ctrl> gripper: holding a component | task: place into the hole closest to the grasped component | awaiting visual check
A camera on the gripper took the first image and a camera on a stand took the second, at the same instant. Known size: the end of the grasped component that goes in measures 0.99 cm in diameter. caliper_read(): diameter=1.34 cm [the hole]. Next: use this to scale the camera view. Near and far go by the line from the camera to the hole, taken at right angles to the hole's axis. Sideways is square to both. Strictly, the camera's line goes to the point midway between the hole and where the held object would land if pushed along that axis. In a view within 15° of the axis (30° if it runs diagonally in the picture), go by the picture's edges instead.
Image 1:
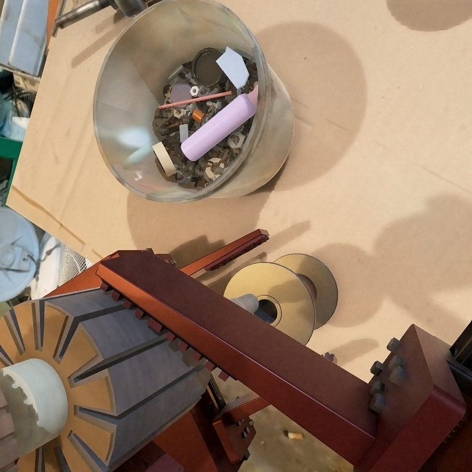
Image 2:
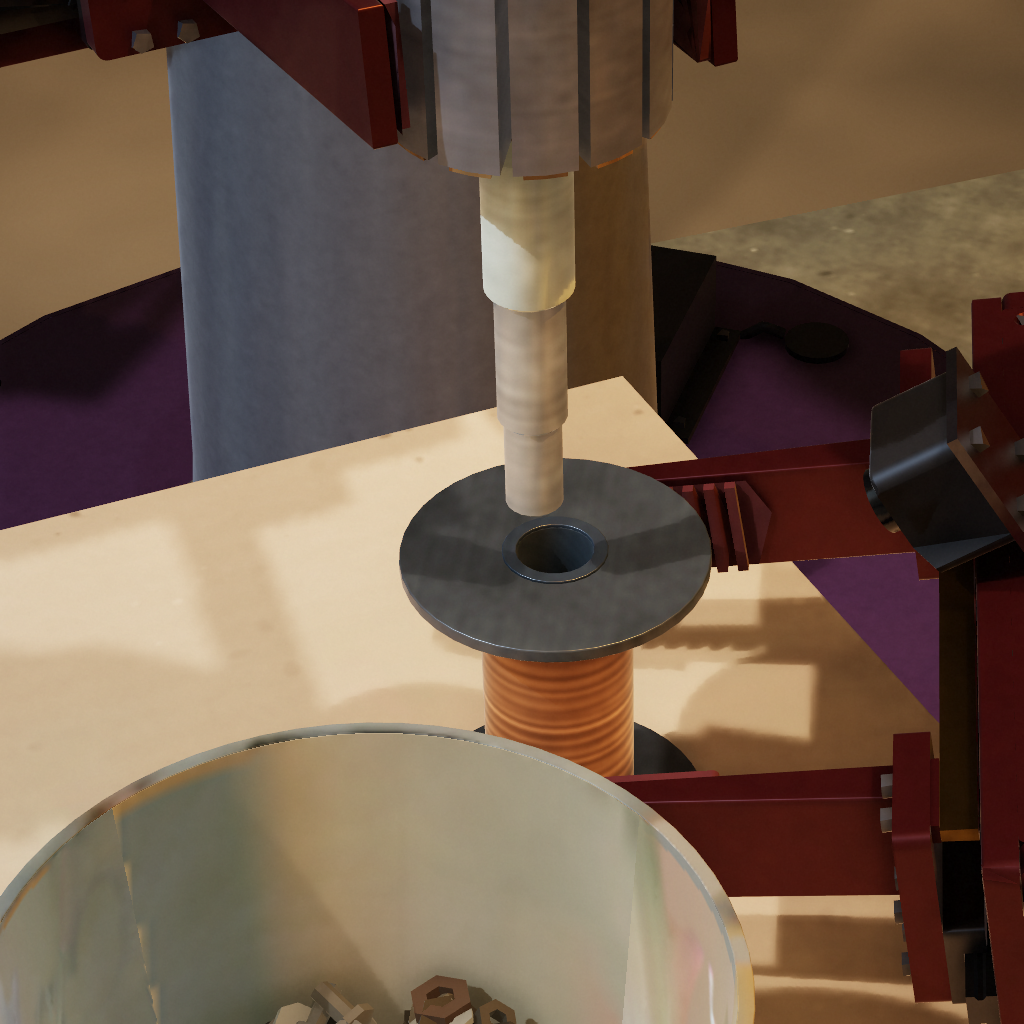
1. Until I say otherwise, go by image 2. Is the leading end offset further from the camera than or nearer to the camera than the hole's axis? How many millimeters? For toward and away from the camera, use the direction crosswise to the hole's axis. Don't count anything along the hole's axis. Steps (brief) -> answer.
Image 2: leading end at (534, 502), hole at (555, 548)
Image 1: leading end at (250, 302), hole at (265, 311)
Let g be the gap along the axis, d the offset away from image 2's camera, and s the offset to the right in image 2
s ≈ -3.4 mm
In image 2 it looks 7.9 mm out along the axis: 0.79 g + 0.62 d = 7.9
In image 1 it looks -7.8 mm across the axis (down is positive): 1.0 d + 0.06 s = -7.8
Solving: g = 16.0 mm, d = -7.6 mm
Final answer: 7.6 mm nearer

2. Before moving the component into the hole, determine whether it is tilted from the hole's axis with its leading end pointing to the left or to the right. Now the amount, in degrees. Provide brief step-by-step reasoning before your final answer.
Leading end at (534, 502)
50 mm back along its center line: (528, 259)
If it were straight, that would be at (528, 256)
The difference has a component of 0.2 px to the right
At about 6.19 px/mm, that's 0.2 / 6.19 = 0.0 mm
Its back end leans asin(0.0 / 50) = 0° that way
Final answer: 0°

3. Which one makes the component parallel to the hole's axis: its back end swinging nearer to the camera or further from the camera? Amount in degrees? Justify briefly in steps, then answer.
If it were straight, the component would be seen about 53° from end-on
It's seen about 52° from end-on
Its back end leans 53 - 52 = 1° nearer to the camera, so its leading end points further from the camera
Final answer: 1° further

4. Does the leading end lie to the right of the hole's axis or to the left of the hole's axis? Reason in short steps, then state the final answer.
Leading end at (534, 502), hole at (555, 548)
Gap along the axis ≈ 16.1 mm
Pushed straight in, it lands at (536, 575)
Its miss has a component of 19.1 px to the left
Scale that way ≈ 5.69 px/mm
Offset = 19.1 / 5.69 = 3.4 mm
Final answer: Left
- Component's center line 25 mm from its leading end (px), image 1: (228, 313)
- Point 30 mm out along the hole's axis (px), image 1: (242, 325)
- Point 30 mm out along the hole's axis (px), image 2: (552, 410)
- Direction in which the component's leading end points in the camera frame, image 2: [0.02, 0.78, 0.62]
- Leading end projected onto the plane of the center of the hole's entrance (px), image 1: (262, 297)
